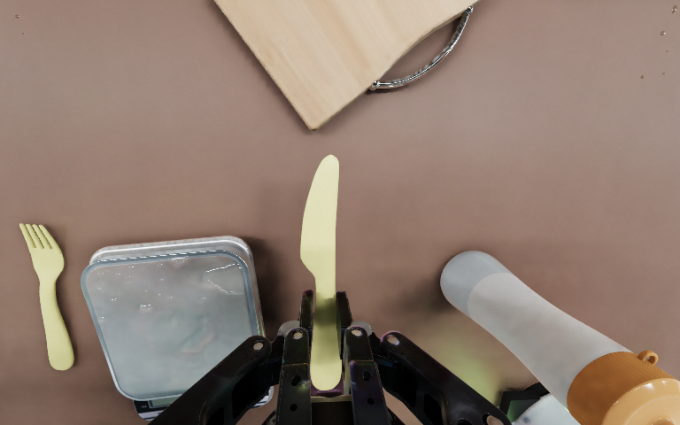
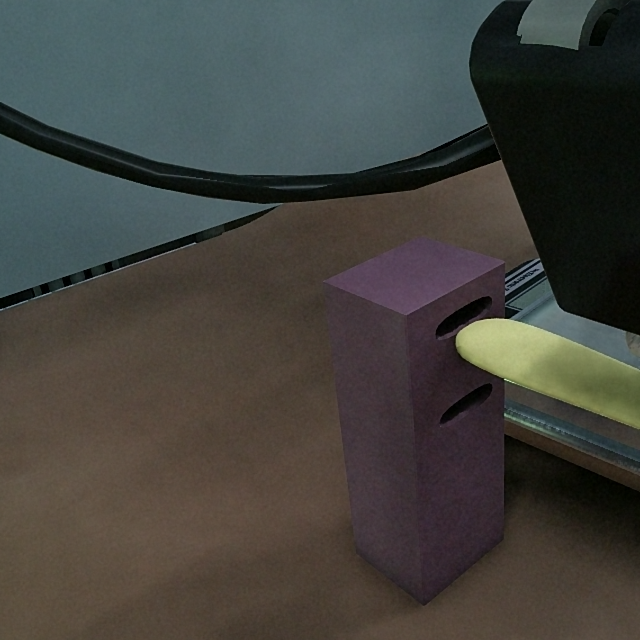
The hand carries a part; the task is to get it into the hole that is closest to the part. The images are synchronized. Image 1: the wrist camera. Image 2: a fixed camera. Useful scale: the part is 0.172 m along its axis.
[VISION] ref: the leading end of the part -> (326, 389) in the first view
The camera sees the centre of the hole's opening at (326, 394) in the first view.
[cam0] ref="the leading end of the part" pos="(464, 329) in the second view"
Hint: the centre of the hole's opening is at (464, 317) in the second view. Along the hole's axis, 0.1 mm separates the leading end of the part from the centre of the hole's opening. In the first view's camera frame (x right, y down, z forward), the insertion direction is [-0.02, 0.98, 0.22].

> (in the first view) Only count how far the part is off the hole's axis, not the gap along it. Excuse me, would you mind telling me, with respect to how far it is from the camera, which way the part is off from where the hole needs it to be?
Too far from the camera

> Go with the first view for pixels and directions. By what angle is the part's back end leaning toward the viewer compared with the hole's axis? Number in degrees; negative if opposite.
-0.4

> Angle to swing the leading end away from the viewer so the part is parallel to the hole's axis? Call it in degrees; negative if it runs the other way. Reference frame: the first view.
0.4

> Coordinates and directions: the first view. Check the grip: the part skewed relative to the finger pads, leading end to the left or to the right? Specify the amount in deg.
1.2 degrees right
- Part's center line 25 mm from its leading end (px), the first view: (326, 361)
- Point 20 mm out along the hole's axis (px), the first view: (326, 371)
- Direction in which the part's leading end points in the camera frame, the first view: [-0.02, 0.98, 0.21]
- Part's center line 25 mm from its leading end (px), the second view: (539, 360)
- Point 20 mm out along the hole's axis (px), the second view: (524, 340)
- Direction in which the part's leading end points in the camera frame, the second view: [-0.64, -0.30, 0.71]
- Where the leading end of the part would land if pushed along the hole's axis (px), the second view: (464, 329)
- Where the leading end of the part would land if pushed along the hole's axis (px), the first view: (326, 389)
